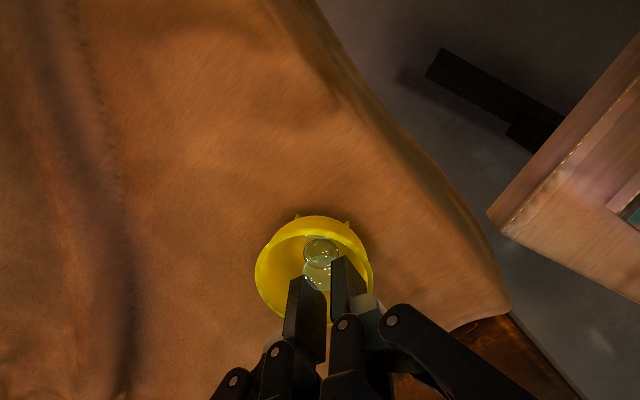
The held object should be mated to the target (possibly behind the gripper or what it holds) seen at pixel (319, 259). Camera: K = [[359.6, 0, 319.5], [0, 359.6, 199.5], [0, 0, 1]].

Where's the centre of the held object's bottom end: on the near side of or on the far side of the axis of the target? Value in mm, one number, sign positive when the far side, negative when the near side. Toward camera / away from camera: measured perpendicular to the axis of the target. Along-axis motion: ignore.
-9.4

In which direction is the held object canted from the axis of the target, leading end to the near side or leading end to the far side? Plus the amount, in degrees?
Near side, 2°

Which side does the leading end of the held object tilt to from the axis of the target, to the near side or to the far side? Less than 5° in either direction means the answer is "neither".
neither

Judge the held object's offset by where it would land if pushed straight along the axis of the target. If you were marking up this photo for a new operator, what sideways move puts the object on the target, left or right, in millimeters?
Left, 2.7 mm

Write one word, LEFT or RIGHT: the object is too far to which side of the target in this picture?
RIGHT

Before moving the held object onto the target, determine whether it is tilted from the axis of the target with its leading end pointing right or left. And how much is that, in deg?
Left, 1°

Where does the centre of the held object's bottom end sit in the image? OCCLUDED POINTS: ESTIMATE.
[323, 269]

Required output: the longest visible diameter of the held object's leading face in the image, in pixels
41 px

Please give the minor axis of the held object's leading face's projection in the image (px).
32 px

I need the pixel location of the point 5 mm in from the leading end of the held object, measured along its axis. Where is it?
[322, 276]

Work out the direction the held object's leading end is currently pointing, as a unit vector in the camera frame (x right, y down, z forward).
[0.08, -0.46, 0.88]

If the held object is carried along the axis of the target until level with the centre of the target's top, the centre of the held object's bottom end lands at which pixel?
[326, 246]
